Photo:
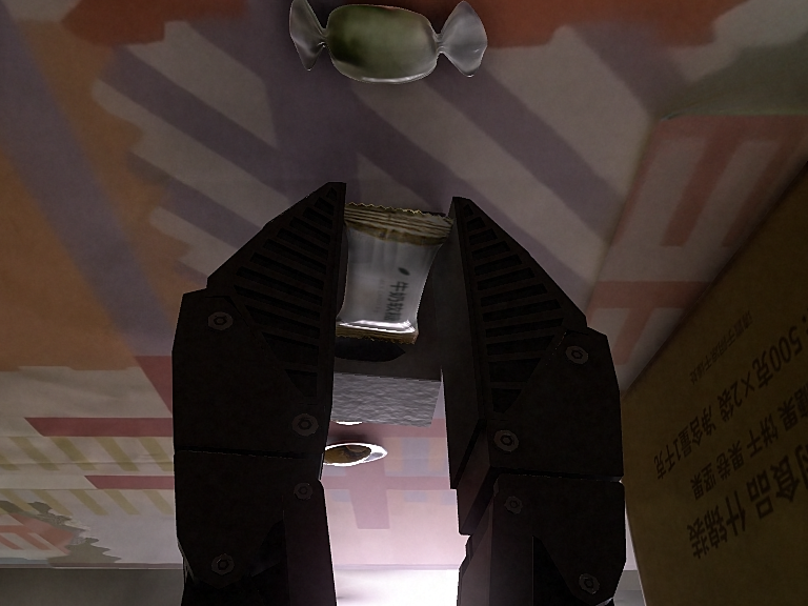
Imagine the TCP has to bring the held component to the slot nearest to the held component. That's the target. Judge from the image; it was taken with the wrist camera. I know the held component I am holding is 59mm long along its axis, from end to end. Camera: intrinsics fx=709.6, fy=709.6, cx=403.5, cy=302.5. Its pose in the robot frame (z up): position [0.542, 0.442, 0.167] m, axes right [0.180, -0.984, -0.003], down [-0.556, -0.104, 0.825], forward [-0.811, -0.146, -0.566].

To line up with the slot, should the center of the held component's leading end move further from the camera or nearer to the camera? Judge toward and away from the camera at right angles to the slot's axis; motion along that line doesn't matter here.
nearer
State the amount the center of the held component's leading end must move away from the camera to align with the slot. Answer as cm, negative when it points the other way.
-0.19
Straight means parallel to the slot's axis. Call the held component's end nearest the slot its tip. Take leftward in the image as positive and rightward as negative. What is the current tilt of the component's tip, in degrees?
4°
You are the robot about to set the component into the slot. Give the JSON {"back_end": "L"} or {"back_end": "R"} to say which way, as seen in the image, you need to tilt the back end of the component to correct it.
{"back_end": "L"}
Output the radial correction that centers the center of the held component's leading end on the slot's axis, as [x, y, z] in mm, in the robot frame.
[-0.3, 2.9, 1.8]
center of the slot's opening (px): (362, 348)
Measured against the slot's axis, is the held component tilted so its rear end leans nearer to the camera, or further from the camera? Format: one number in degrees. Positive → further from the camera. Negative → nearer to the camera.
1
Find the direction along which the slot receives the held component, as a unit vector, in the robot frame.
[-0.99, -0.11, 0.00]
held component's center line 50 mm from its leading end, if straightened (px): (380, 231)
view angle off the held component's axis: 33 degrees
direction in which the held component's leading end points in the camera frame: [-0.14, 0.57, 0.81]
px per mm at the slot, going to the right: 3.3
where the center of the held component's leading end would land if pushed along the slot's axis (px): (372, 343)
